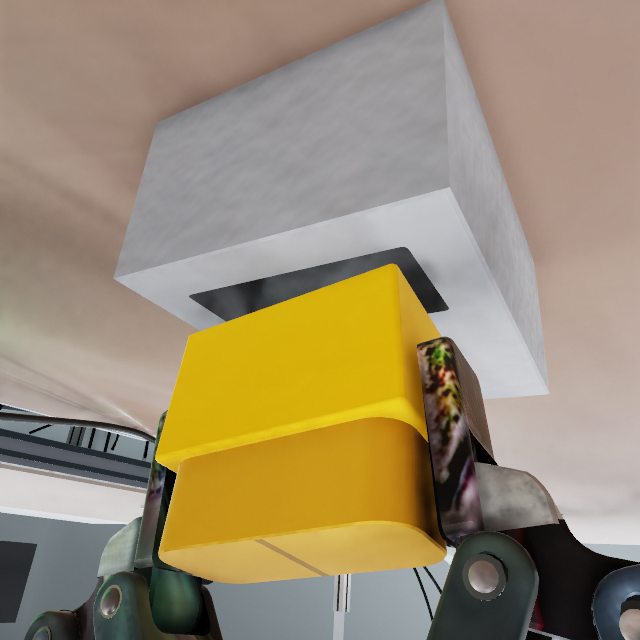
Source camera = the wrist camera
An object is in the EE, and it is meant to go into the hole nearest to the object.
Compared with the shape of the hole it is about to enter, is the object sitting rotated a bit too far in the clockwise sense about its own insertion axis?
No
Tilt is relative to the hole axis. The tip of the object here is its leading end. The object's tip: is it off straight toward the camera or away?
Away, by 14°.
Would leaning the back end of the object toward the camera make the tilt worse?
Yes
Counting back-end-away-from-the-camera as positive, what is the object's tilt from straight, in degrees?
-14 degrees
